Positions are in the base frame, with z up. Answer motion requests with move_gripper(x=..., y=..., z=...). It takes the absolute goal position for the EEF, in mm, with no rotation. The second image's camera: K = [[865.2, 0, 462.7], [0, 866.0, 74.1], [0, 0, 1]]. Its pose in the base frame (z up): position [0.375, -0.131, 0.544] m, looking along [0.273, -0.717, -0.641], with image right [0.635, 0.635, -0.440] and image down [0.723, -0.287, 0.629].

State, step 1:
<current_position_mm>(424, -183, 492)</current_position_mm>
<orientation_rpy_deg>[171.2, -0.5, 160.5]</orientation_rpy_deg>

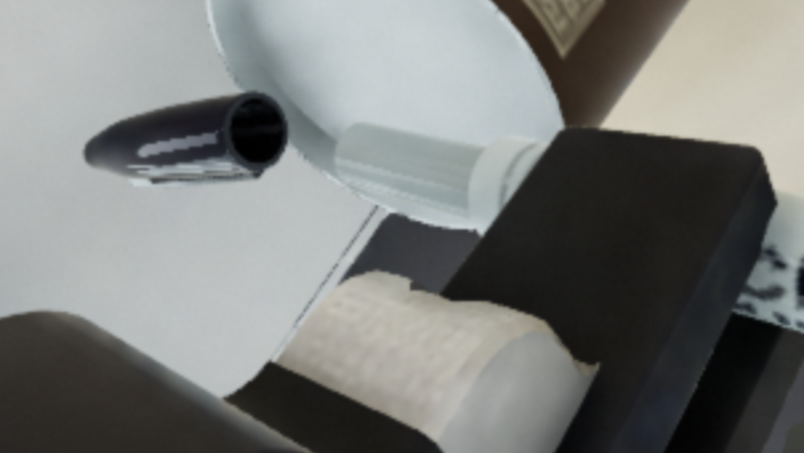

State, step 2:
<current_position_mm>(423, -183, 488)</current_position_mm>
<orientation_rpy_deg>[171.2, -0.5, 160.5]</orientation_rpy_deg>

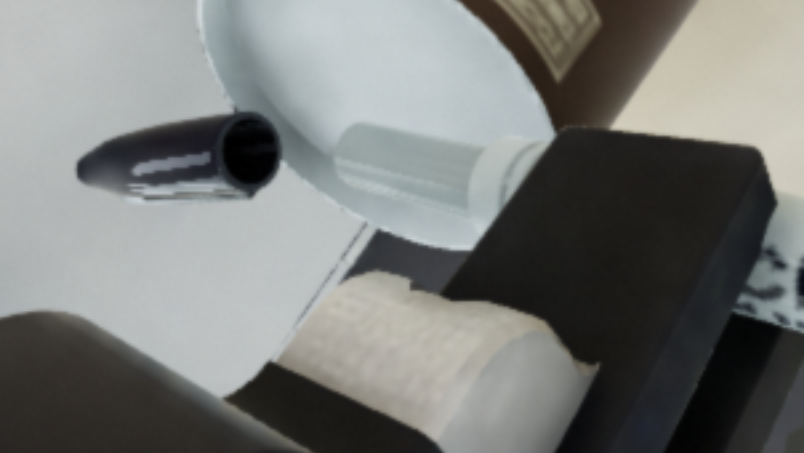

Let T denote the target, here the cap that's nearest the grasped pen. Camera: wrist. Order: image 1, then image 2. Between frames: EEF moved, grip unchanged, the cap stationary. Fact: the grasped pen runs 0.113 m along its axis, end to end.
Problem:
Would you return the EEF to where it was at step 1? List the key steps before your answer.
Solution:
Now at (423, -183, 488)
Move by (1, 0, 4)
x: 423 + 1 = 424
y: -183 + 0 = -183
z: 488 + 4 = 492
So: move_gripper(x=424, y=-183, z=492)
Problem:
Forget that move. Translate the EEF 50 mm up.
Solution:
move_gripper(x=423, y=-183, z=538)
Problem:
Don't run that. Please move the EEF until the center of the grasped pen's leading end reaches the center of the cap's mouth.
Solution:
move_gripper(x=416, y=-208, z=486)
